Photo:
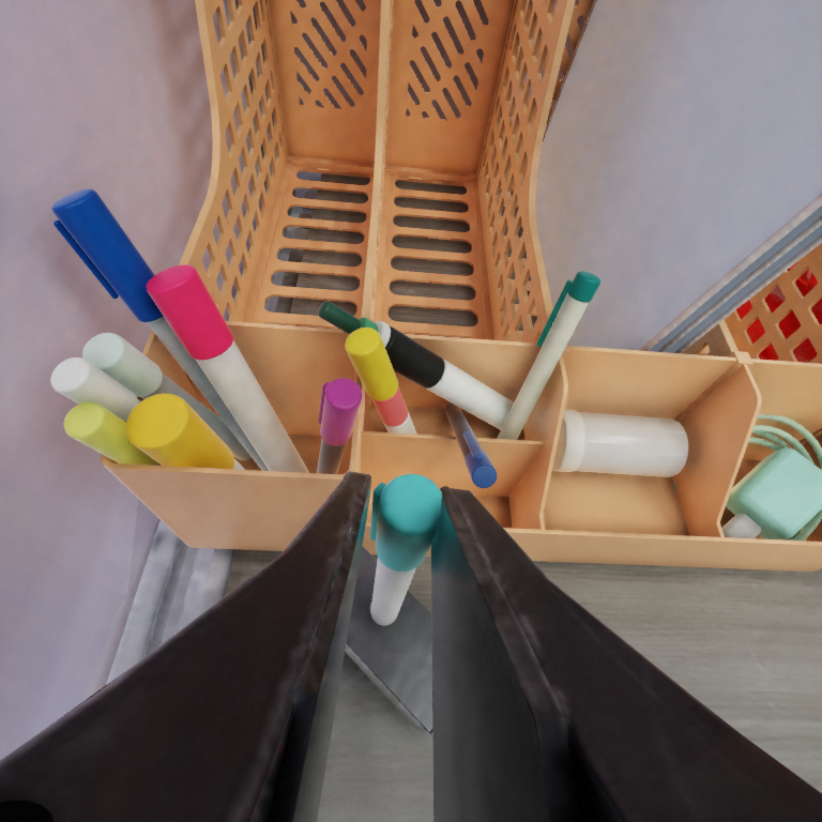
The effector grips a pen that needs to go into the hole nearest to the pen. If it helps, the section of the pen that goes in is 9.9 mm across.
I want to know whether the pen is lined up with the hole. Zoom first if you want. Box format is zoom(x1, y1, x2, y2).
zoom(330, 550, 440, 660)
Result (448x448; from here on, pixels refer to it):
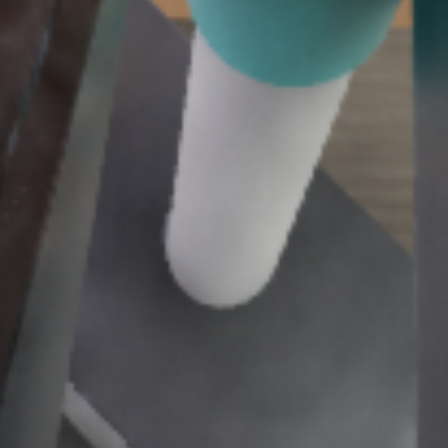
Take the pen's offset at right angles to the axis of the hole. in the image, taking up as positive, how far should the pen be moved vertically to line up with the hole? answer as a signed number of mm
+1.7 mm
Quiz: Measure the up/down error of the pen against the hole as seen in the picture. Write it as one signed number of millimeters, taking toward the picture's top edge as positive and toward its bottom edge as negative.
-1.7 mm
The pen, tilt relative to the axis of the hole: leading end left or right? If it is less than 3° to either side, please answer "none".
none
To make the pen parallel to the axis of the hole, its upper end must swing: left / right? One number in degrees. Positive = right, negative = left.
-0.2
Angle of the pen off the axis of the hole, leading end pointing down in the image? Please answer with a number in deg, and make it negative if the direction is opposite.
0.6
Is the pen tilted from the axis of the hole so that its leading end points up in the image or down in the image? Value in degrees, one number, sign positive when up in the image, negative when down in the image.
-0.6
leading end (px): x=222, y=249
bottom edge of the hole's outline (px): x=223, y=299
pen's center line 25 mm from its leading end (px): x=237, y=191
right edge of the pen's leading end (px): x=277, y=250
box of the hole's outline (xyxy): [164, 168, 286, 299]
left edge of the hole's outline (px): x=164, y=231
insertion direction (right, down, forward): [-0.09, 0.53, 0.84]
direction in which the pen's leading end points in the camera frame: [-0.10, 0.54, 0.84]
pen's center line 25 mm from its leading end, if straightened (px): x=236, y=195
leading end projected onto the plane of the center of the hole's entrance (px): x=221, y=252
